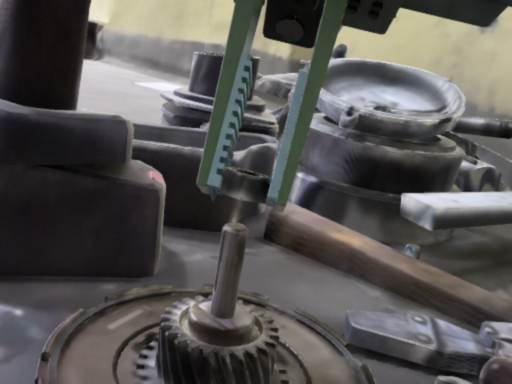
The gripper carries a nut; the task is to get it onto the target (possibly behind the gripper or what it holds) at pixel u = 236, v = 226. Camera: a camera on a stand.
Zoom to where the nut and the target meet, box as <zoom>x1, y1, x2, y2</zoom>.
<zoom>190, 150, 290, 250</zoom>
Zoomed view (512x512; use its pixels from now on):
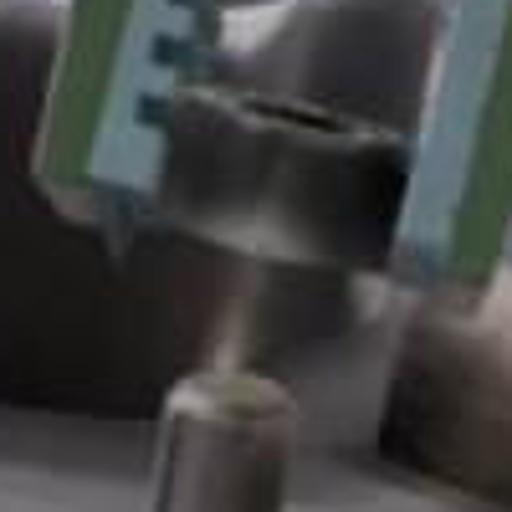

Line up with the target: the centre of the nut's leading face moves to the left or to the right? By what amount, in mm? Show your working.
Leading end at (269, 235), target at (236, 389)
Gap along the axis ≈ 11.2 mm
Pushed straight on, it lands at (245, 388)
Its miss has a component of 8.2 px to the right
Scale that way ≈ 14.47 px/mm
Offset = 8.2 / 14.47 = 0.6 mm
=> Left, 0.6 mm

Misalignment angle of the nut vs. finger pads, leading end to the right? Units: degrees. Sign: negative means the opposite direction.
0

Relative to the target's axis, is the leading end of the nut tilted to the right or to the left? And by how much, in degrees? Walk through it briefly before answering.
Leading end at (269, 235)
10 mm back along its center line: (303, 93)
If it were straight, that would be at (292, 94)
The difference has a component of 11.5 px to the right
At about 14.84 px/mm, that's 11.5 / 14.84 = 0.8 mm
Its upper end leans asin(0.8 / 10) = 5° that way, so its leading end points to the left
=> Left, 5°

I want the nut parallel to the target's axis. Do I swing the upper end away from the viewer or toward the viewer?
Toward

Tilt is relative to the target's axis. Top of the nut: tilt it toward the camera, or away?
Toward

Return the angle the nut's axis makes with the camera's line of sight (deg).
81°

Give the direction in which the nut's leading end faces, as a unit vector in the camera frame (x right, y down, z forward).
[-0.24, 0.96, 0.14]

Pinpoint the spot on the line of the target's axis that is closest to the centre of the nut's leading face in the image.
(261, 236)

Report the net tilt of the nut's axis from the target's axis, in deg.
9°
